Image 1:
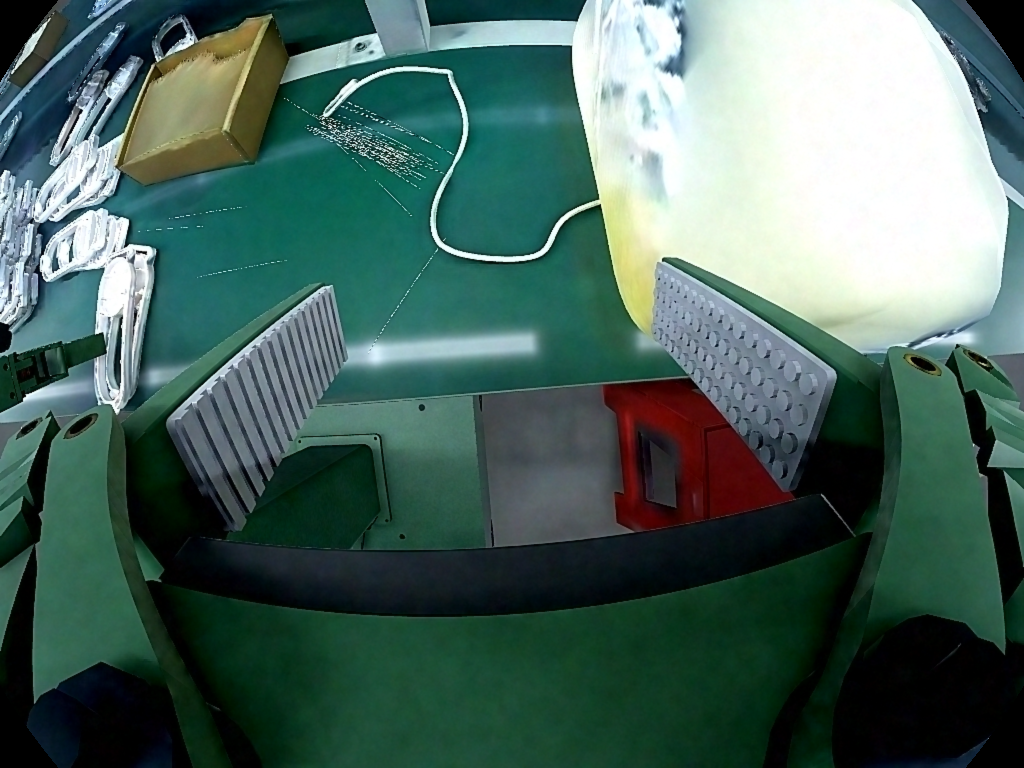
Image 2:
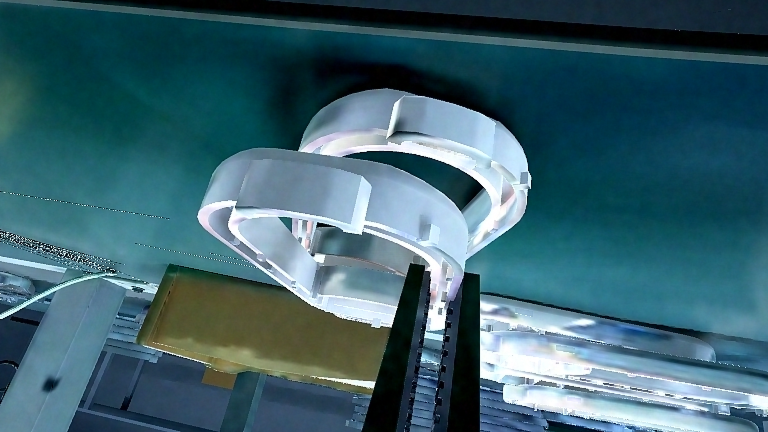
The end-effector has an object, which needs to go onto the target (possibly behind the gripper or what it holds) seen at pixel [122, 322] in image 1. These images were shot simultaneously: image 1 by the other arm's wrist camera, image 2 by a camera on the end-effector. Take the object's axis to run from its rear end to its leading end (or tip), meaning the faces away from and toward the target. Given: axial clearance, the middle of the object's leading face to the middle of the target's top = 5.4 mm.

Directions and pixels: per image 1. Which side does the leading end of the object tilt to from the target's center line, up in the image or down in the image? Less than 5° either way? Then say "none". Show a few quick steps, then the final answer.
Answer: Leading end at [118, 332]
10 mm back along its center line: [111, 331]
If it were straight, that would be at [111, 332]
The difference has a component of 0.6 px up in the image
At about 0.97 px/mm, that's 0.6 / 0.97 = 0.6 mm
Its rear end leans asin(0.6 / 10) = 3° that way, so its leading end points down in the image
Answer: none
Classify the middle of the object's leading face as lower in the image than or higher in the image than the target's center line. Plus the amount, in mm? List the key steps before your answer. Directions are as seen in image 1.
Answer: Leading end at [118, 332], target at [122, 322]
Gap along the axis ≈ 5.4 mm
Pushed straight on, it lands at [122, 333]
Its miss has a component of 10.6 px down in the image
Scale that way ≈ 0.94 px/mm
Offset = 10.6 / 0.94 = 11.3 mm
Answer: 11.3 mm lower
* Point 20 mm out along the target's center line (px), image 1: [109, 321]
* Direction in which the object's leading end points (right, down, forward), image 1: [-0.02, 0.01, 1.00]
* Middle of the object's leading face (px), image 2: [367, 258]
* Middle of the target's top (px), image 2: [371, 254]
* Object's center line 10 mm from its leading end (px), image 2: [362, 285]
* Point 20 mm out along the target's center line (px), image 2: [360, 304]
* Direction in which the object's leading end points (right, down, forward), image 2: [0.19, -0.92, 0.34]
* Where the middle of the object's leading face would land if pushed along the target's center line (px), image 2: [370, 244]
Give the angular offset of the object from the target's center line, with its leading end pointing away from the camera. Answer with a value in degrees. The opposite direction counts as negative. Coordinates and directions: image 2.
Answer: -4
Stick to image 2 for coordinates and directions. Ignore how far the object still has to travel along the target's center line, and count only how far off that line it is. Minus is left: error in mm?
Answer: -0.9 mm
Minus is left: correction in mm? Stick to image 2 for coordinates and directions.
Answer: 0.9 mm
